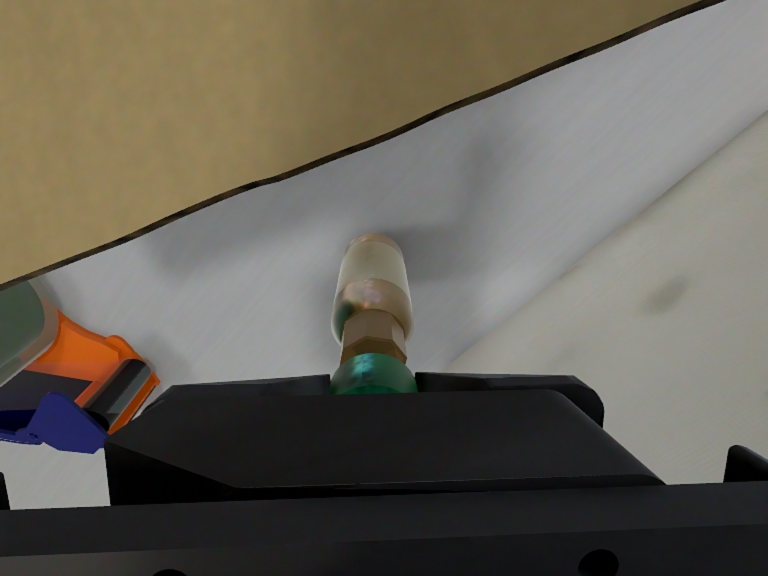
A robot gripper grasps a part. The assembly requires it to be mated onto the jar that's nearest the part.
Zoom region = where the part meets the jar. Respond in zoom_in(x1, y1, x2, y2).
zoom_in(290, 270, 450, 430)
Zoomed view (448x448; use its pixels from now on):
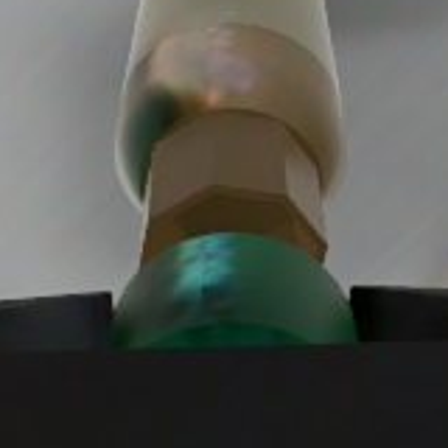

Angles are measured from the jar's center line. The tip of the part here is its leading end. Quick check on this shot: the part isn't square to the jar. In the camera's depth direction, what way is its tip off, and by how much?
Away from the camera, 10°

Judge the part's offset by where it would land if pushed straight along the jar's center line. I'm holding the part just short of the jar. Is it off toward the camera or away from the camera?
It's off away from the camera.

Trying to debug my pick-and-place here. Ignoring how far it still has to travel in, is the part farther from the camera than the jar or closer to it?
Farther
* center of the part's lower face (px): (233, 341)
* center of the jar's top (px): (231, 263)
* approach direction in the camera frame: [-0.04, -0.45, 0.89]
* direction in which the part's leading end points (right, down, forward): [-0.04, -0.29, 0.95]
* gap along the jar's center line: 11.5 mm
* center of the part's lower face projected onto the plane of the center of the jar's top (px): (232, 283)
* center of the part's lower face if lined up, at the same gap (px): (233, 319)
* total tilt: 10 deg
